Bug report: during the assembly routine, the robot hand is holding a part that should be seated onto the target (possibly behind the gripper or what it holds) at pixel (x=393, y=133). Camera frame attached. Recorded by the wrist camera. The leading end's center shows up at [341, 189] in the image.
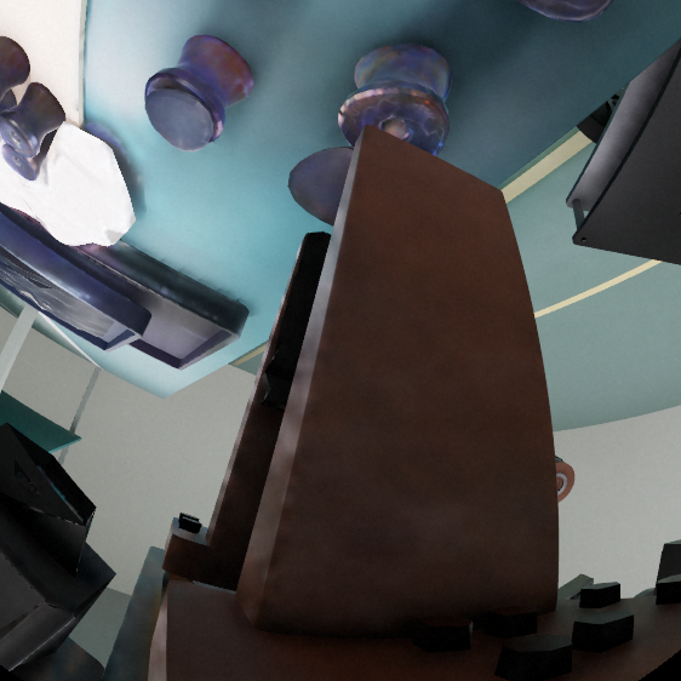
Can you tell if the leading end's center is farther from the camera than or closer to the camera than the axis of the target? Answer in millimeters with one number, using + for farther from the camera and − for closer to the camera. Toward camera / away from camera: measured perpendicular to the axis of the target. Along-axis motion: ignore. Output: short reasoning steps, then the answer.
Leading end at [341, 189], target at [393, 133]
Gap along the axis ≈ 13.7 mm
Pushed straight on, it lands at [355, 143]
Its miss has a component of 19.5 px farther from the camera
Scale that way ≈ 3.56 px/mm
Offset = 19.5 / 3.56 = 5.5 mm
=> +5.5
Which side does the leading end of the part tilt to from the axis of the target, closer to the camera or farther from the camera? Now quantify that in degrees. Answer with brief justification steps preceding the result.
Leading end at [341, 189]
10 mm back along its center line: [327, 223]
If it were straight, that would be at [328, 229]
The difference has a component of 5.0 px closer to the camera
At about 3.26 px/mm, that's 5.0 / 3.26 = 1.5 mm
Its tail end leans asin(1.5 / 10) = 9° that way, so its leading end points farther from the camera
=> 9 degrees farther
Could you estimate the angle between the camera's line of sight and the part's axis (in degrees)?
41
